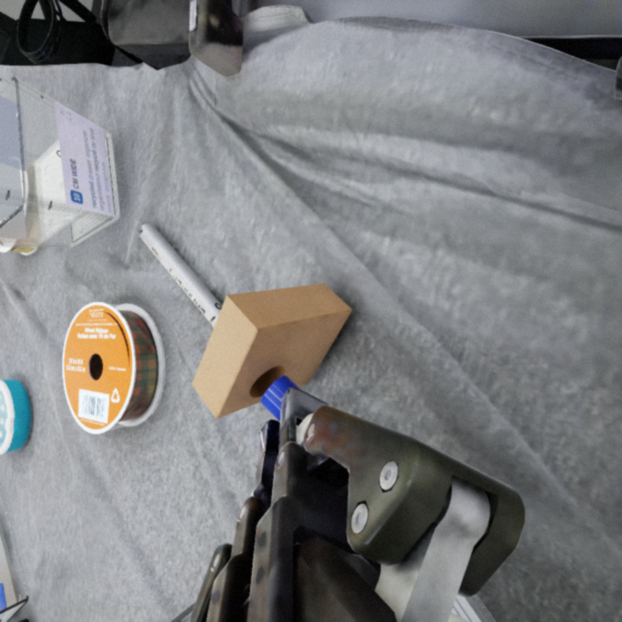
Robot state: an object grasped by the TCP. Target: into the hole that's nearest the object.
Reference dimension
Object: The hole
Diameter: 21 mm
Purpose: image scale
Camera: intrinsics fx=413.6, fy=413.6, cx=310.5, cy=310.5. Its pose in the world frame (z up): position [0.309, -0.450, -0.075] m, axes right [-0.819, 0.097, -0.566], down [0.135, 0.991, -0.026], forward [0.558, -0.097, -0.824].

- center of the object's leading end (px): (273,389)
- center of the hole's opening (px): (267,382)
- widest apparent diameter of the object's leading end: 38 px
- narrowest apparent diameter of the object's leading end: 9 px
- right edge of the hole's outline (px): (284,367)
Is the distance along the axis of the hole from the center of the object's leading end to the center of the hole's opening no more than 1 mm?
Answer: no
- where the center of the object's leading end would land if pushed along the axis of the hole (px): (263,377)
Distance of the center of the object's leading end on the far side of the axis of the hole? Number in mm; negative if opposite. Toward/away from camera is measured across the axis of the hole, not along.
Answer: -7
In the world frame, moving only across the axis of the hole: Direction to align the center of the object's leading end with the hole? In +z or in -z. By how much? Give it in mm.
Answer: -z, 6 mm
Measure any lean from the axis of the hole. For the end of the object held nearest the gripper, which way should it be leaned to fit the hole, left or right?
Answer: left
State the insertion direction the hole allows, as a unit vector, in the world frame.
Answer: [0.69, -0.72, 0.00]
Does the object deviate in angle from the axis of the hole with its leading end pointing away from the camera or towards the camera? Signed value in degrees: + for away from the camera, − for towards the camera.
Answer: -8
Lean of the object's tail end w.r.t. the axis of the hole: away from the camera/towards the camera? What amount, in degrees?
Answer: away, 8°
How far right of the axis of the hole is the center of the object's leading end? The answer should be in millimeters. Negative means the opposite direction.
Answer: 0
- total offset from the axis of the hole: 7 mm
